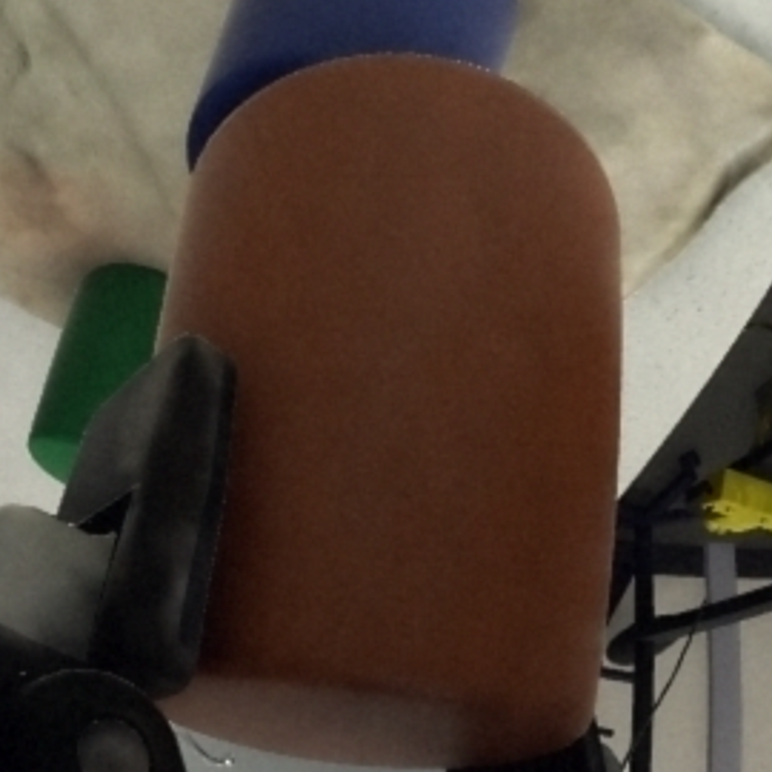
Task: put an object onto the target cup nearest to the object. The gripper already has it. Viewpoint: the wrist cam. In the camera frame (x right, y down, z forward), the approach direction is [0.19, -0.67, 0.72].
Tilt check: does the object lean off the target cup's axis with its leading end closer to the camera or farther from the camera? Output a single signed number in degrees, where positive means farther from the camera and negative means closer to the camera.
+4
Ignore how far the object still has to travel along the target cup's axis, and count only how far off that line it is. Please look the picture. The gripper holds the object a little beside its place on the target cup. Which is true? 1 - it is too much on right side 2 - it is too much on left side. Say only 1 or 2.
1
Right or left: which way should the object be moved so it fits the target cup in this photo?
left
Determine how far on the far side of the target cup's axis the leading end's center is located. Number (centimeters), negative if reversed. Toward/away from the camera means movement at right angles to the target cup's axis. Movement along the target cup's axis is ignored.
+0.02
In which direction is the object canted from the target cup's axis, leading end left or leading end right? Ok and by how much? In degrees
3 deg left
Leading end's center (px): (399, 251)
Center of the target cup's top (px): (314, 184)
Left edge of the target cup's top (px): (184, 150)
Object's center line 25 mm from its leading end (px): (389, 357)
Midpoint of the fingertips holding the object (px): (358, 487)
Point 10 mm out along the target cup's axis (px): (302, 219)
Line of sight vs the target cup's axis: 42 deg
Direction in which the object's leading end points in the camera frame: [0.12, -0.62, 0.77]
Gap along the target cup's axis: 1.12 cm
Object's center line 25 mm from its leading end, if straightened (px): (377, 362)
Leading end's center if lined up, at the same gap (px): (300, 223)
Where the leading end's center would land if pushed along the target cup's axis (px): (407, 210)
